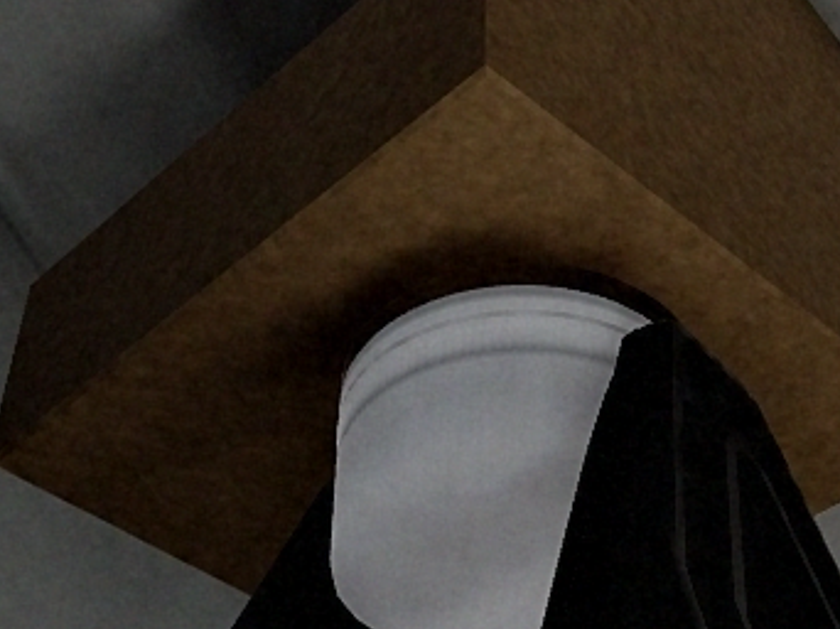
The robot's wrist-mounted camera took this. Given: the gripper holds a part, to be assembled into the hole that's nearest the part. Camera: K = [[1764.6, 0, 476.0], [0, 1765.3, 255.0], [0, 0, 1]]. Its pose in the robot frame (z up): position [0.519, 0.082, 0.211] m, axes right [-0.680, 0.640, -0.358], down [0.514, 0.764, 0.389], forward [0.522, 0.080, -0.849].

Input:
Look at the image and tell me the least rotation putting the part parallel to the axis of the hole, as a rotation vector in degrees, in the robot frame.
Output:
[0, 0, 0]

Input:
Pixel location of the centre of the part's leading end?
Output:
[519, 407]

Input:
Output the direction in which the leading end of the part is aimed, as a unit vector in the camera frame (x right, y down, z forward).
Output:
[0.00, -0.71, 0.70]

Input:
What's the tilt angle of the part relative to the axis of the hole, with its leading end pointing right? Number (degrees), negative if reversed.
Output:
0

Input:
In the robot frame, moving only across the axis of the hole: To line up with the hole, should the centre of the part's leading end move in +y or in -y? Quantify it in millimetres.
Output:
+y, 7 mm

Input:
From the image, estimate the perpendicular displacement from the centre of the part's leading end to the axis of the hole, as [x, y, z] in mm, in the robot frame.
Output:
[8.1, 7.3, -4.1]

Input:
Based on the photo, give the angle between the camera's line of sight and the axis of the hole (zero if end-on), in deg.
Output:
50 degrees

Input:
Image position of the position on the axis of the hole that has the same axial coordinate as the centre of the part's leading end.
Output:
[523, 485]

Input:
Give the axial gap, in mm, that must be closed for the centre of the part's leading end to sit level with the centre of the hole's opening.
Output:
12 mm

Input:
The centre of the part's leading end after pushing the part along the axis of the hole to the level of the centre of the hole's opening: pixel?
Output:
[517, 308]

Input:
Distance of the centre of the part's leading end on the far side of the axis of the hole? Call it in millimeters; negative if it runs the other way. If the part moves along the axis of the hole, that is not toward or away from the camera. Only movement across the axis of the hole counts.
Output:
-12

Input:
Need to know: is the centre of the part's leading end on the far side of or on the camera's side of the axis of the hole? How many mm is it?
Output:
camera's side, 12 mm

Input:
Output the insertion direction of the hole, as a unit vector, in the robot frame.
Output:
[0.00, -0.48, -0.88]

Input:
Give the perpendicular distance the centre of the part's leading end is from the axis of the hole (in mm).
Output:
12 mm
